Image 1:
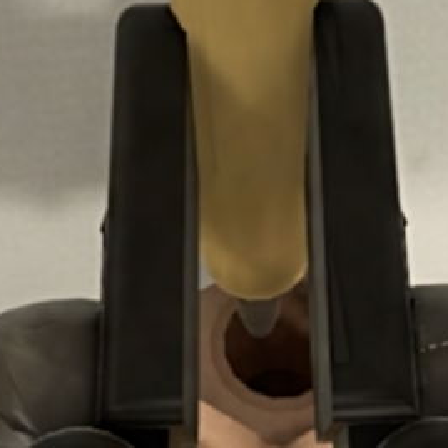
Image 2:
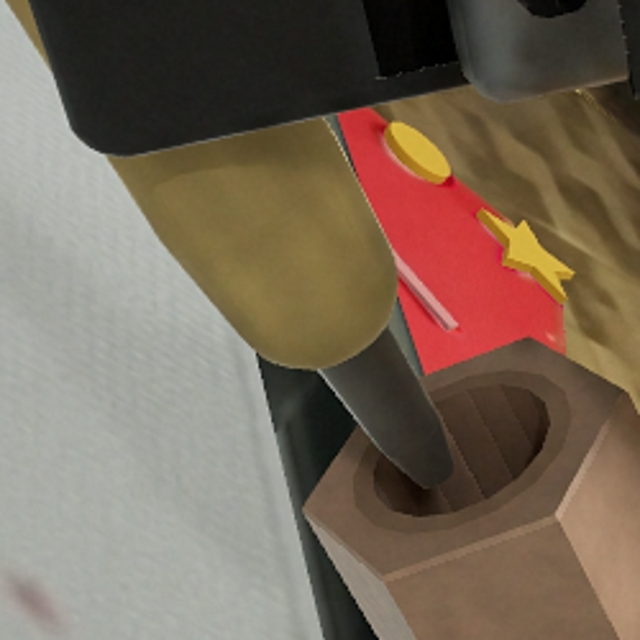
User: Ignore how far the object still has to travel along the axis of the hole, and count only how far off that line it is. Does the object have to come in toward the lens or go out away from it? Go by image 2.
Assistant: out
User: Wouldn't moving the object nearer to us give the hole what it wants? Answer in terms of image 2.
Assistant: No
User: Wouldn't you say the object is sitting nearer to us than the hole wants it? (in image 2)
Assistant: Yes
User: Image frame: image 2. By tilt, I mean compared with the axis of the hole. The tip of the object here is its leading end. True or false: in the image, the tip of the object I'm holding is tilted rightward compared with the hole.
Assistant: True
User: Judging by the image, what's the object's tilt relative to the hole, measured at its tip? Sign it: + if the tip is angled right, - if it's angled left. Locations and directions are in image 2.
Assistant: 4°
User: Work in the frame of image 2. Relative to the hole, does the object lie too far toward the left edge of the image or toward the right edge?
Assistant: It lies too far toward the left edge.
